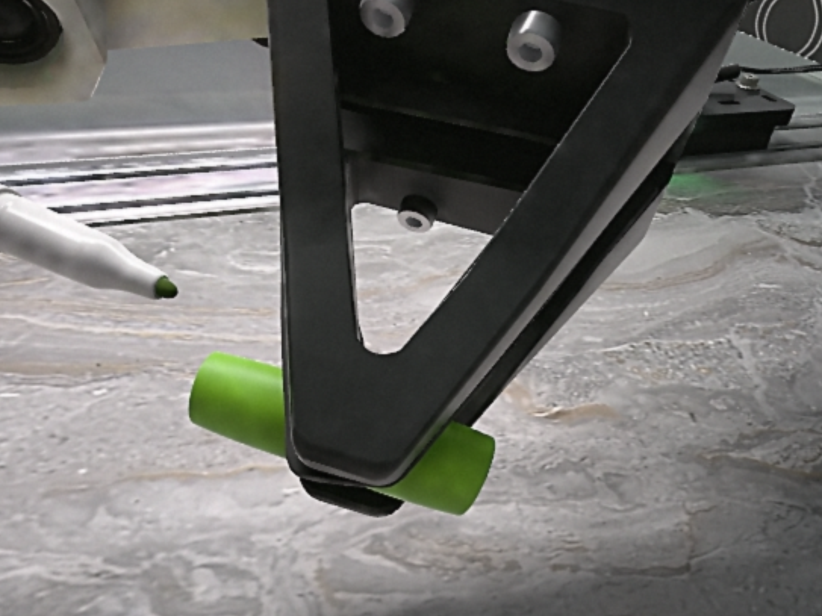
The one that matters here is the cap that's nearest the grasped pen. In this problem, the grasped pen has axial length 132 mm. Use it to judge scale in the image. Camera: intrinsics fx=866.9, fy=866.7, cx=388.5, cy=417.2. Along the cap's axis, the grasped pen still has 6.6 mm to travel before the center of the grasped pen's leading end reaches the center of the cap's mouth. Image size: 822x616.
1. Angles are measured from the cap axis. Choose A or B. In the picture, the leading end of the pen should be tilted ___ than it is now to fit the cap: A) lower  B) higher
B
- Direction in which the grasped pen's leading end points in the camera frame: [0.88, 0.38, -0.29]
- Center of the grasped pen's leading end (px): (176, 293)
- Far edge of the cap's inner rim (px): (217, 389)

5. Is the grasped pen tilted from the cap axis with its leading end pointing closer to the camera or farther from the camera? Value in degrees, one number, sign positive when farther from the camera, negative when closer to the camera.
-9

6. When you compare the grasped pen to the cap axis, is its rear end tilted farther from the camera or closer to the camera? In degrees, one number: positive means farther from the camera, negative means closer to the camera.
+9
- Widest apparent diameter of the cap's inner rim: 66 px
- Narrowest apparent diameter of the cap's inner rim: 23 px
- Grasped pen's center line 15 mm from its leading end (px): (92, 258)
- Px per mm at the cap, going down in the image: 7.0

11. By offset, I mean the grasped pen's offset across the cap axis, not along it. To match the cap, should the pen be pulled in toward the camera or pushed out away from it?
Pushed out

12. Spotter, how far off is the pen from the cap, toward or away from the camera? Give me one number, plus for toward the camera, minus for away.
+4.2 mm
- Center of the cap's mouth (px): (206, 387)
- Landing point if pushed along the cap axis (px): (220, 307)
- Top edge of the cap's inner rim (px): (216, 355)
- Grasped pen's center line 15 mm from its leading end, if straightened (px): (80, 263)
